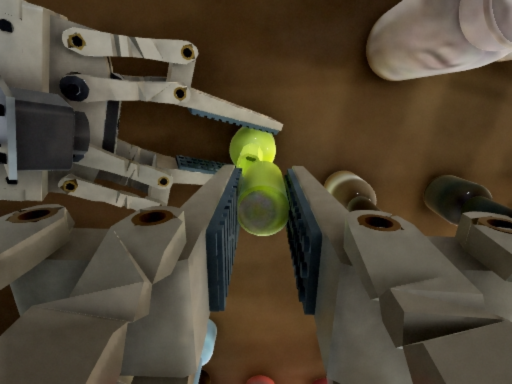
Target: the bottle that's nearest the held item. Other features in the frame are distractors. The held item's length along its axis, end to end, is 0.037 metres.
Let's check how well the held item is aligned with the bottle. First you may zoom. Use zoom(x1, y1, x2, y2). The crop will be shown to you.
zoom(220, 120, 320, 220)
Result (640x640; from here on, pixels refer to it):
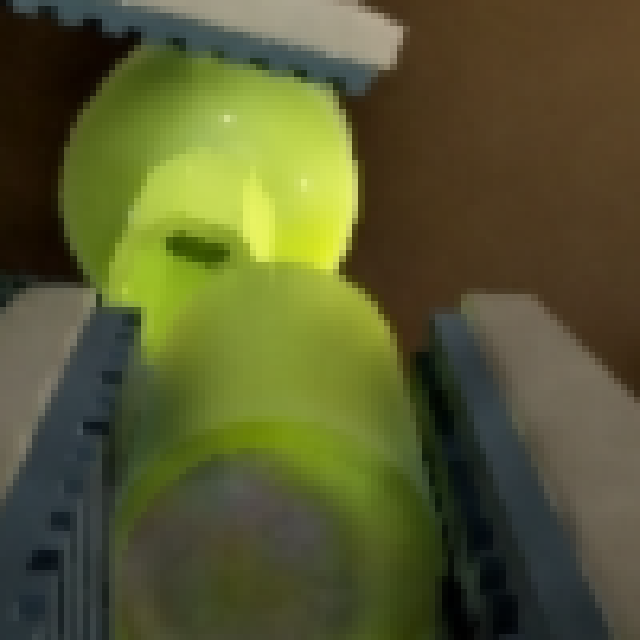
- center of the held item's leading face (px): (278, 375)
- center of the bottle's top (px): (185, 296)
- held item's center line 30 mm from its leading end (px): (274, 541)
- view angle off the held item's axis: 17 degrees
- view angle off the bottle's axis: 13 degrees
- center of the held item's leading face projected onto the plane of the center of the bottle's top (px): (277, 330)
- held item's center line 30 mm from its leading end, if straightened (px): (280, 532)

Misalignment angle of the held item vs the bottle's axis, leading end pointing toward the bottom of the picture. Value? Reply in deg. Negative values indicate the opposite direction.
-1

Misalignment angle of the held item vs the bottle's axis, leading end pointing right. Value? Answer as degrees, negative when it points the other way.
1

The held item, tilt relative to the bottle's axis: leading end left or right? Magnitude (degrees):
right, 1 degree
